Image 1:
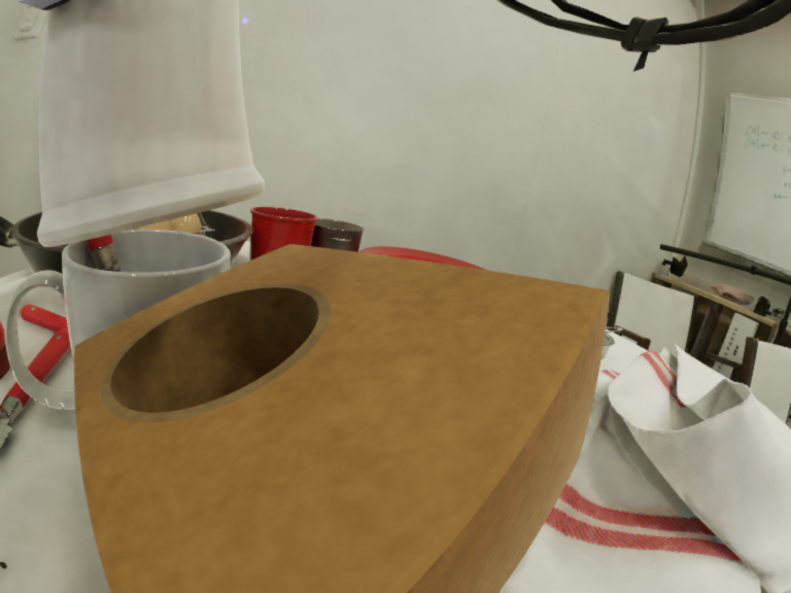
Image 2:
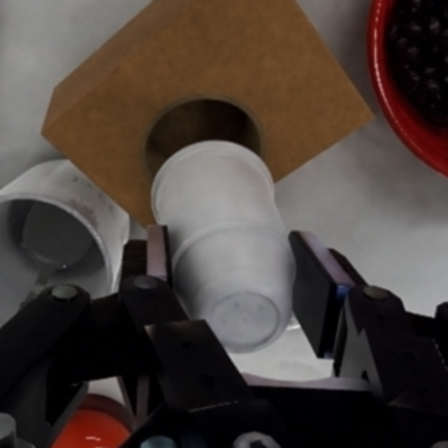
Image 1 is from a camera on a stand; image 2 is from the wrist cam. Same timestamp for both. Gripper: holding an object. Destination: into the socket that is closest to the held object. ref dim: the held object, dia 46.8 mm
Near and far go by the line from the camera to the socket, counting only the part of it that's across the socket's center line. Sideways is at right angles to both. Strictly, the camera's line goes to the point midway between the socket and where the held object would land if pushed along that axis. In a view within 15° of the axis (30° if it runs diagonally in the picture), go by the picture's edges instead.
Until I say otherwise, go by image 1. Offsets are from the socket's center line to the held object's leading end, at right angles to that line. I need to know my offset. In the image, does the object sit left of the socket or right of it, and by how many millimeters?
Left of it, 3.0 mm
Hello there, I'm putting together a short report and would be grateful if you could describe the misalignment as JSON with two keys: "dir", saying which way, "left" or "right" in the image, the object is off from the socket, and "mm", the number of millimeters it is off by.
{"dir": "left", "mm": 3.0}
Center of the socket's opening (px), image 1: (209, 336)
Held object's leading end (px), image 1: (151, 212)
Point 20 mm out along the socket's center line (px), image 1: (177, 248)
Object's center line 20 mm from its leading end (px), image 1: (140, 111)
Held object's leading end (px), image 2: (211, 196)
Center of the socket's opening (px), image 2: (202, 152)
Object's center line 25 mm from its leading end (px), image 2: (220, 229)
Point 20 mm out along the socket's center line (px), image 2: (208, 177)
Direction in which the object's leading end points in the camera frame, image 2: [0.02, -0.44, 0.90]
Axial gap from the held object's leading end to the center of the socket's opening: 28.5 mm
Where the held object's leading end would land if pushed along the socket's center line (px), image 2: (203, 158)
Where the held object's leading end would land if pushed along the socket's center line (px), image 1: (196, 340)
